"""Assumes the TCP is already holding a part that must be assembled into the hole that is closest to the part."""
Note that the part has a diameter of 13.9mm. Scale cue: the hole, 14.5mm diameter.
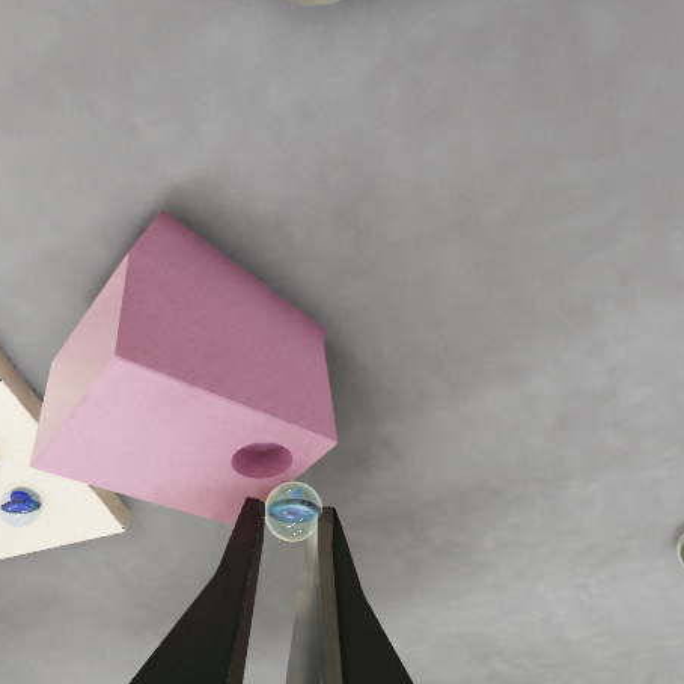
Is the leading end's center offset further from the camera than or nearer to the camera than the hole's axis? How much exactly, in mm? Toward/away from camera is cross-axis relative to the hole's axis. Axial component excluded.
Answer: 9.1 mm further

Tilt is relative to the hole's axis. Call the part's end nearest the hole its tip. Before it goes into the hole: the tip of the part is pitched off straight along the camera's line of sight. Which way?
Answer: Toward the lens

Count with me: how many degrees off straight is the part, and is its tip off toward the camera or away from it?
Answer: 4 degrees, toward the camera.

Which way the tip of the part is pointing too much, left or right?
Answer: It points too much to the right.

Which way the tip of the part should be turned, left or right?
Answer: It should be turned to the left.

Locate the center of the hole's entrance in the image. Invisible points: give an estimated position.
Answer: (262, 461)

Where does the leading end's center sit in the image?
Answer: (294, 485)

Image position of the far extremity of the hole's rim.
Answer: (263, 478)

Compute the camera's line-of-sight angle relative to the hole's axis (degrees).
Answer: 55

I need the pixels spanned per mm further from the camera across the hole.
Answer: 2.5

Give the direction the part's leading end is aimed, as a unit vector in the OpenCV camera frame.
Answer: [-0.01, -0.77, 0.63]

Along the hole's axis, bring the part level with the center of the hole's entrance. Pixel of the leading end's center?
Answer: (293, 480)
